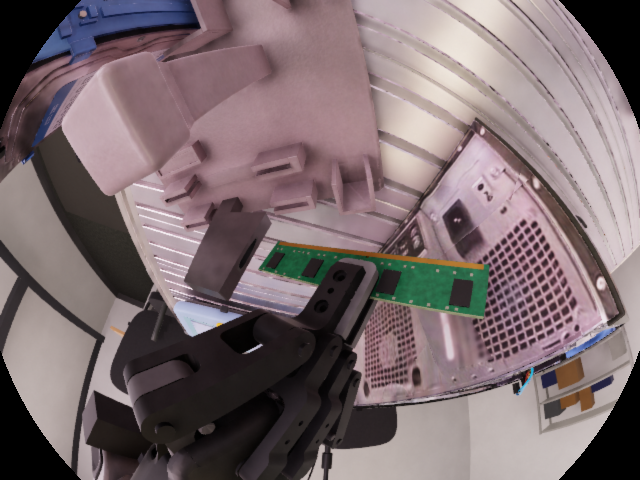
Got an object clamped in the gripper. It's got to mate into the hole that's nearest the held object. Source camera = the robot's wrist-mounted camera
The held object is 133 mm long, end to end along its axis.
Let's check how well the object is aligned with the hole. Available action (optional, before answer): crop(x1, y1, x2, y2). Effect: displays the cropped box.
crop(190, 160, 370, 340)
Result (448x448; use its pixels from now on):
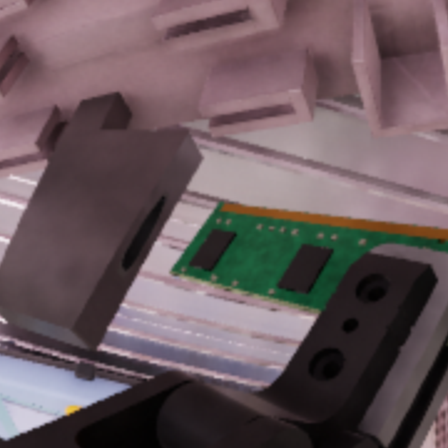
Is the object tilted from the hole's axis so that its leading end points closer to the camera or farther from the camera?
farther
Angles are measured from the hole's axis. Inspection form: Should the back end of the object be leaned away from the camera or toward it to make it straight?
The back end should be leaned 15° away from the camera.
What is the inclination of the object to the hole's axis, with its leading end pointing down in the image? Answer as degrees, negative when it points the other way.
-3
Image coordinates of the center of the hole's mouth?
(144, 231)
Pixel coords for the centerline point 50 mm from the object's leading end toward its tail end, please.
(339, 264)
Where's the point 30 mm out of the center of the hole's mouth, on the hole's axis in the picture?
(227, 242)
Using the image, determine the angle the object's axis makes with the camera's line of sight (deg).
40 deg
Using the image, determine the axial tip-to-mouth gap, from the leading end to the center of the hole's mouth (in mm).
20.9 mm
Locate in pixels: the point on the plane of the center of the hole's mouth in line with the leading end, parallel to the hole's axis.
(140, 230)
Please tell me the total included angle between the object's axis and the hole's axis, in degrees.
15 deg
